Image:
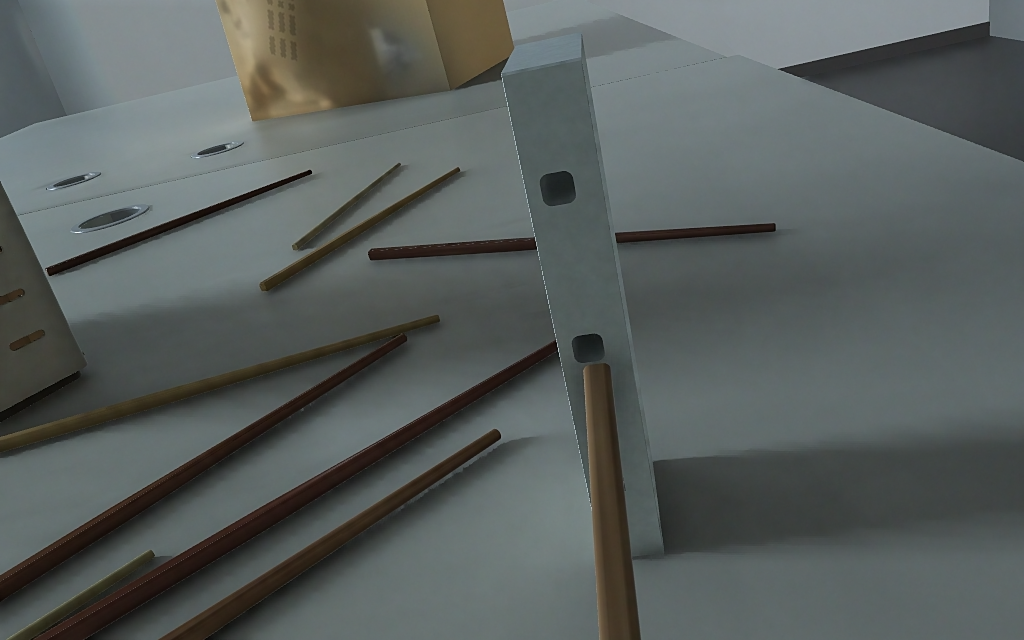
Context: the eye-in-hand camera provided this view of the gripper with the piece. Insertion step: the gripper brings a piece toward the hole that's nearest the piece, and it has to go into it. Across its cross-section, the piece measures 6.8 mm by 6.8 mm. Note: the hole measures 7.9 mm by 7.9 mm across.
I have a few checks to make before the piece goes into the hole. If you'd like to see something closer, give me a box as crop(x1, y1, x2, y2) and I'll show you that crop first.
crop(500, 300, 650, 450)
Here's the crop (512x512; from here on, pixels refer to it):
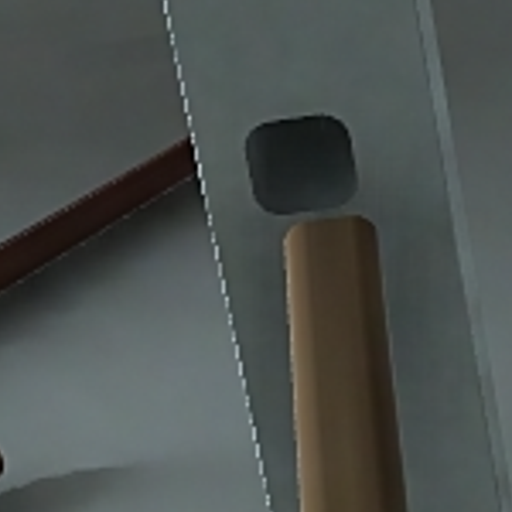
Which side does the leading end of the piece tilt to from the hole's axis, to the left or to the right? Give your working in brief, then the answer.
Leading end at x=333, y=251
20 mm back along its center line: x=347, y=413
If it were straight, that would be at x=338, y=396
The difference has a component of 8.9 px to the right
At about 14.97 px/mm, that's 8.9 / 14.97 = 0.6 mm
Its back end leans asin(0.6 / 20) = 2° that way, so its leading end points to the left
Answer: Left
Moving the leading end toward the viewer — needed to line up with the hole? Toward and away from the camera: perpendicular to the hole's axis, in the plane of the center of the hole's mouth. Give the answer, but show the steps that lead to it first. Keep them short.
Leading end at x=333, y=251, hole at x=301, y=165
Gap along the axis ≈ 5.9 mm
Pushed straight in, it lands at x=332, y=212
Its miss has a component of 48.4 px away from the viewer
Scale that way ≈ 11.81 px/mm
Offset = 48.4 / 11.81 = 4.1 mm
Answer: Yes
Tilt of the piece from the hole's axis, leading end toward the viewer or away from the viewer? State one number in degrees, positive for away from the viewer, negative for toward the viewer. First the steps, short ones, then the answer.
Leading end at x=333, y=251
20 mm back along its center line: x=347, y=413
If it were straight, that would be at x=338, y=396
The difference has a component of 17.5 px away from the viewer
At about 12.69 px/mm, that's 17.5 / 12.69 = 1.4 mm
Its back end leans asin(1.4 / 20) = 4° that way, so its leading end points toward the viewer
Answer: -4
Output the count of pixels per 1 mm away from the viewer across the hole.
11.9
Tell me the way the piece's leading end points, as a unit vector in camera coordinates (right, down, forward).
[0.04, -0.49, 0.87]
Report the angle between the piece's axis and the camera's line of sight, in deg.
33°
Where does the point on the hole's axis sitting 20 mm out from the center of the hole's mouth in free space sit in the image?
x=303, y=299
